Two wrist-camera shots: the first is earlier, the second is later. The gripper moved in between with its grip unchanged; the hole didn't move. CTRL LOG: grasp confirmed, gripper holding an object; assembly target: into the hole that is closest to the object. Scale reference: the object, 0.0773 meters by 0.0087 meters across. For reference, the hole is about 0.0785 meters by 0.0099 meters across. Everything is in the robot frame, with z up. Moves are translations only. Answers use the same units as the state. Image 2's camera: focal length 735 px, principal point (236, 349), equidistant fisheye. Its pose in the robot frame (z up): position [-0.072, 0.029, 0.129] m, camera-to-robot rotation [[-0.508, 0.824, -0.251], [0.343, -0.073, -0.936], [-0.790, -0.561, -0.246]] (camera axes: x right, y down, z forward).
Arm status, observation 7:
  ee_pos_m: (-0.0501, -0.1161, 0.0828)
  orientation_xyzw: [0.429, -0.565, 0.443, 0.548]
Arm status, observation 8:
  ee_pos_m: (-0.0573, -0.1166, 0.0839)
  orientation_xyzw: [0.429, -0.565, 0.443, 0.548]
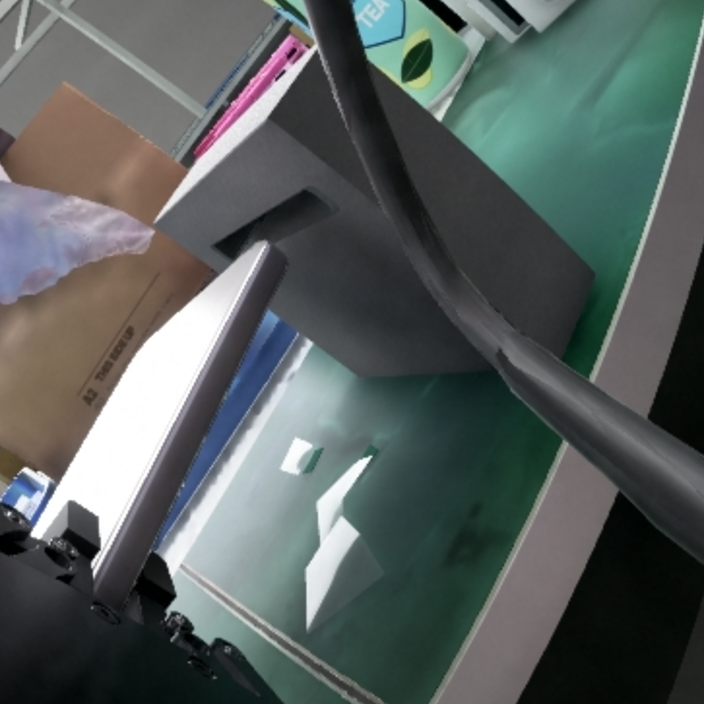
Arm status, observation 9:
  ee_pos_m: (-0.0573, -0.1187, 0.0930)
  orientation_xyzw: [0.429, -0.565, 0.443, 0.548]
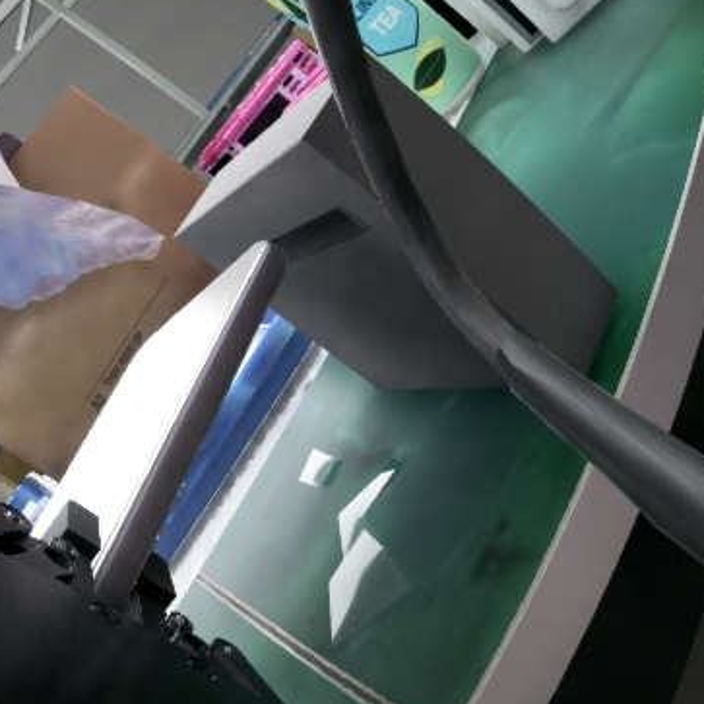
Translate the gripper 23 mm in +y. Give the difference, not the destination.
(0.0000, 0.0230, 0.0000)

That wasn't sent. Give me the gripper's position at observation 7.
(-0.0501, -0.1161, 0.0828)

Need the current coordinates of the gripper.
(-0.0573, -0.1187, 0.0930)
